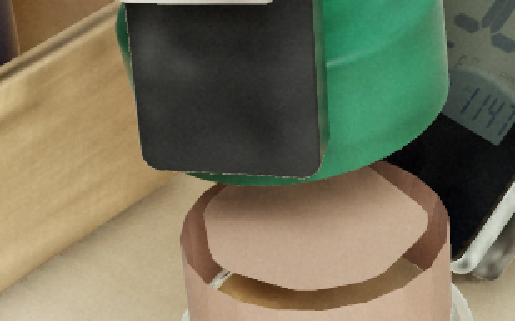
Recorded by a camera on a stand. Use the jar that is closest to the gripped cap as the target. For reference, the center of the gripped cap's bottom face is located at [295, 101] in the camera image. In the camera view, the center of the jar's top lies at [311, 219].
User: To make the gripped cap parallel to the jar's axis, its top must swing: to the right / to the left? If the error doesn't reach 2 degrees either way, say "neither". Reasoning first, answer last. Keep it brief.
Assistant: Bottom at [295, 101]
10 mm back along its center line: [283, 34]
If it were straight, that would be at [289, 34]
The difference has a component of 6.7 px to the left
At about 7.87 px/mm, that's 6.7 / 7.87 = 0.9 mm
Its top leans asin(0.9 / 10) = 5° that way, so its bottom points to the right
Answer: right

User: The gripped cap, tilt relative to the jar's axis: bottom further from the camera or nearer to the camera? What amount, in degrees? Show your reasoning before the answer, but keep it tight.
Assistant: If it were straight, the gripped cap would be seen about 58° from end-on
It's seen about 60° from end-on
Its top leans 60 - 58 = 2° further from the camera, so its bottom points nearer to the camera
Answer: nearer, 2 degrees

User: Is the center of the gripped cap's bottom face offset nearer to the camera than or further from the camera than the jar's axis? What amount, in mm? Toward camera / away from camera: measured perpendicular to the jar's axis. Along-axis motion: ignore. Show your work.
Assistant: Bottom at [295, 101], jar at [311, 219]
Gap along the axis ≈ 14.9 mm
Pushed straight on, it lands at [302, 195]
Its miss has a component of 25.4 px further from the camera
Scale that way ≈ 4.32 px/mm
Offset = 25.4 / 4.32 = 5.9 mm
Answer: further, 5.9 mm

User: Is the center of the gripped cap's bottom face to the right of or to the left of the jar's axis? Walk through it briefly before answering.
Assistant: Bottom at [295, 101], jar at [311, 219]
Gap along the axis ≈ 14.9 mm
Pushed straight on, it lands at [302, 195]
Its miss has a component of 7.5 px to the left
Scale that way ≈ 7.51 px/mm
Offset = 7.5 / 7.51 = 1.0 mm
Answer: left
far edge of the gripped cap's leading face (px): [290, 28]
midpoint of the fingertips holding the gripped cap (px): [273, 73]
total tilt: 5 degrees
